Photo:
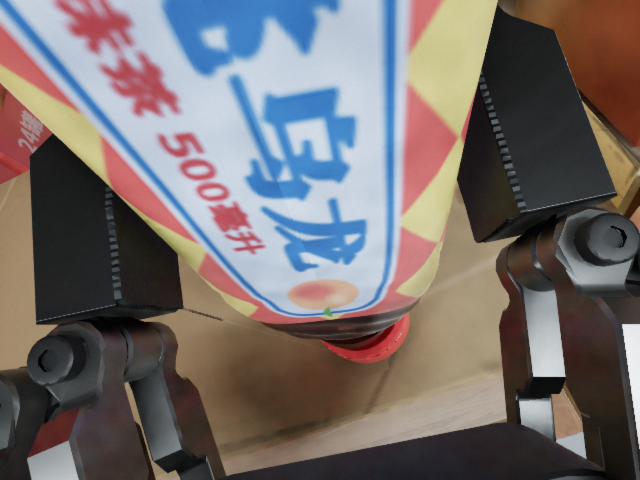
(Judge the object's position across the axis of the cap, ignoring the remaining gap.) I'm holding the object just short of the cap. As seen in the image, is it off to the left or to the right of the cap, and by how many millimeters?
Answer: To the left, 2.1 mm

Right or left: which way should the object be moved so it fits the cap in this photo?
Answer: right

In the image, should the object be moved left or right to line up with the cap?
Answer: Right

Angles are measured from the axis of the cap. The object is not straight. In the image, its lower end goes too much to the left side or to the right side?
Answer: left

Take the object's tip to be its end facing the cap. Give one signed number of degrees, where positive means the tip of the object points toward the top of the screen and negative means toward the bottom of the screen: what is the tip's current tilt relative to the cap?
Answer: -3.1
